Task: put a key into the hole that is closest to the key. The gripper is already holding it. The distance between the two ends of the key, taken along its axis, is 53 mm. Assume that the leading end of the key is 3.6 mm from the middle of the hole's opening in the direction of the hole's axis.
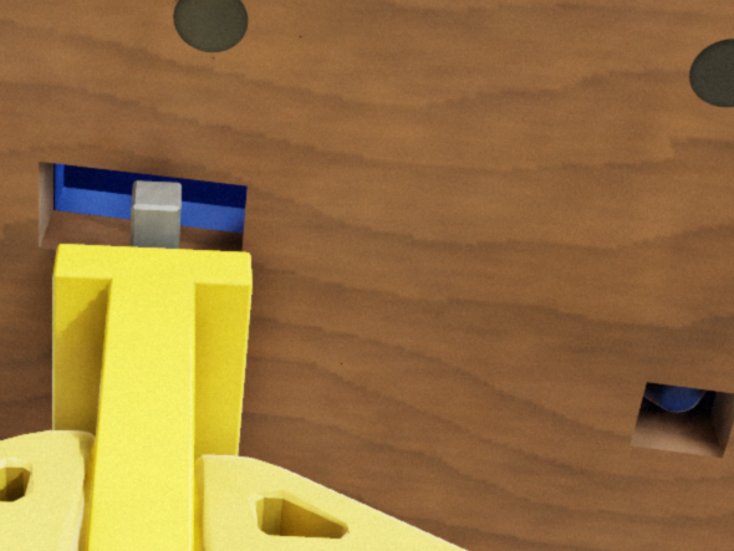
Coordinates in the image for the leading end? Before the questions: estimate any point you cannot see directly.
(154, 258)
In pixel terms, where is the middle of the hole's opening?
(140, 217)
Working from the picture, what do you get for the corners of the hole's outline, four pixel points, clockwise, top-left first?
(39, 162), (246, 187), (239, 271), (40, 246)
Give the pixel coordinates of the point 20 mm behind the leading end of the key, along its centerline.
(146, 421)
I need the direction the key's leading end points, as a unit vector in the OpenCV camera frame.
[0.03, -0.49, 0.87]
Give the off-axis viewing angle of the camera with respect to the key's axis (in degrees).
36°
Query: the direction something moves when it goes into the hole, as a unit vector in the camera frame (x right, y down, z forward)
[0.16, -0.48, 0.86]
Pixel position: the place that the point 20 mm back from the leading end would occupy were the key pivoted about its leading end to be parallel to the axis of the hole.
(112, 419)
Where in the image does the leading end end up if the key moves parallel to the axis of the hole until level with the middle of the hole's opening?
(160, 234)
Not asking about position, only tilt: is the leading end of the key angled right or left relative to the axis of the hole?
left
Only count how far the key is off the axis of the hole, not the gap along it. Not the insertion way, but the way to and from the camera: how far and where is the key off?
1.2 mm too far from the camera
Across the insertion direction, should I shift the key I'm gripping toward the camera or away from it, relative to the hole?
I should shift it toward the camera.
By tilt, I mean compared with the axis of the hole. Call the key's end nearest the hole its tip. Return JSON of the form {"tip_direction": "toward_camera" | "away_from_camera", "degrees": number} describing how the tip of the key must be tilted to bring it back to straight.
{"tip_direction": "toward_camera", "degrees": 2}
